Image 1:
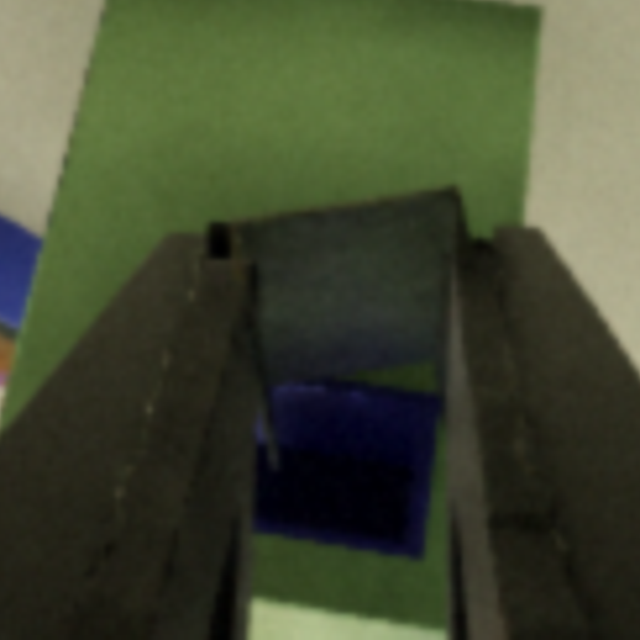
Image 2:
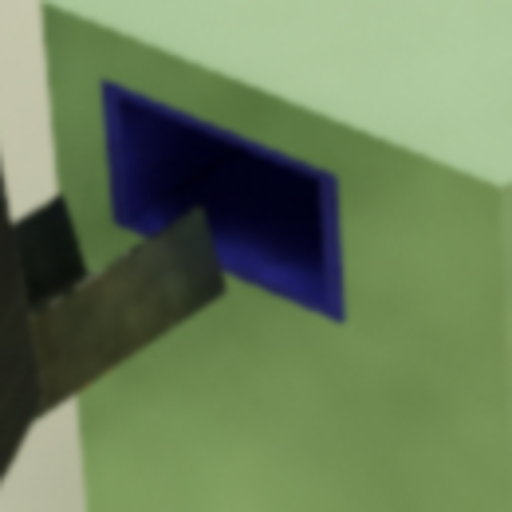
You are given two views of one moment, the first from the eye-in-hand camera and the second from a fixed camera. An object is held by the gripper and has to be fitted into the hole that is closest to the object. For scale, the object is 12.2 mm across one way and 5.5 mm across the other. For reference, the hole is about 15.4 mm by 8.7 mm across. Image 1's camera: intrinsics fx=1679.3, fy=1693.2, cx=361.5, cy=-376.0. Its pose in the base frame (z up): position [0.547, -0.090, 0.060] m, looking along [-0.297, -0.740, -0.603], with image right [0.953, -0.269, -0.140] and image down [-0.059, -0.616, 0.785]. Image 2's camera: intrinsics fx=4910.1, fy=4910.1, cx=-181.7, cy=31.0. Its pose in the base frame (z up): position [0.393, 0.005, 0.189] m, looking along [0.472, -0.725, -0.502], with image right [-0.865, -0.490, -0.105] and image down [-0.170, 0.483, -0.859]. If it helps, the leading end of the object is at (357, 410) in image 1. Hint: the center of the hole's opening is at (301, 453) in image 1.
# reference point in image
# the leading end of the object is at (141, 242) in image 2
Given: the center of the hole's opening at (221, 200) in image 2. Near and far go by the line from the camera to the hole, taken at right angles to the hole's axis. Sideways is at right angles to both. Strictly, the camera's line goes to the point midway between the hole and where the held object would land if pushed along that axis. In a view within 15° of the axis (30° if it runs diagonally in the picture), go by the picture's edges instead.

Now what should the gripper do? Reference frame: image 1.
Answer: Turn the object 17° clockwise, as seen from its back end. Move the object 3.8 mm left and 2.0 mm down in the image. Then guide it straight in.
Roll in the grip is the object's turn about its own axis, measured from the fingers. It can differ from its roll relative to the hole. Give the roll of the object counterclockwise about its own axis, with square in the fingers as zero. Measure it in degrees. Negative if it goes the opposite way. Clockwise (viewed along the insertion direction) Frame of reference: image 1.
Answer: +10
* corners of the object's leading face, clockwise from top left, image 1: (262, 381), (439, 352), (453, 439), (271, 469)
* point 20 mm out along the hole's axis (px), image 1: (291, 378)
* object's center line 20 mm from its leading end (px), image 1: (354, 329)
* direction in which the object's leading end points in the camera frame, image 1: [0.01, 0.60, 0.80]
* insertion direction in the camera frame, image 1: [0.00, 0.61, 0.79]
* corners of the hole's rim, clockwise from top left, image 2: (118, 95), (319, 179), (326, 306), (128, 220)
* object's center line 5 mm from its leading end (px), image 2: (84, 280)
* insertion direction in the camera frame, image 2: [0.71, -0.42, 0.57]
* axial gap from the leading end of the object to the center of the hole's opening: 3.3 mm
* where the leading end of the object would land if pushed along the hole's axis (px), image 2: (179, 217)
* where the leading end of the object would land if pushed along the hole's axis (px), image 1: (357, 421)
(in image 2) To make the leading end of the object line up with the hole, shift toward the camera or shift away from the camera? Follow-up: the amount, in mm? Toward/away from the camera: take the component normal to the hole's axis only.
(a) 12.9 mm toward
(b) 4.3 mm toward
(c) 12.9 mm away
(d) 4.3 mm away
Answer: b
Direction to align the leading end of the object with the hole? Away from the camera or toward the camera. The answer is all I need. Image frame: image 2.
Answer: toward
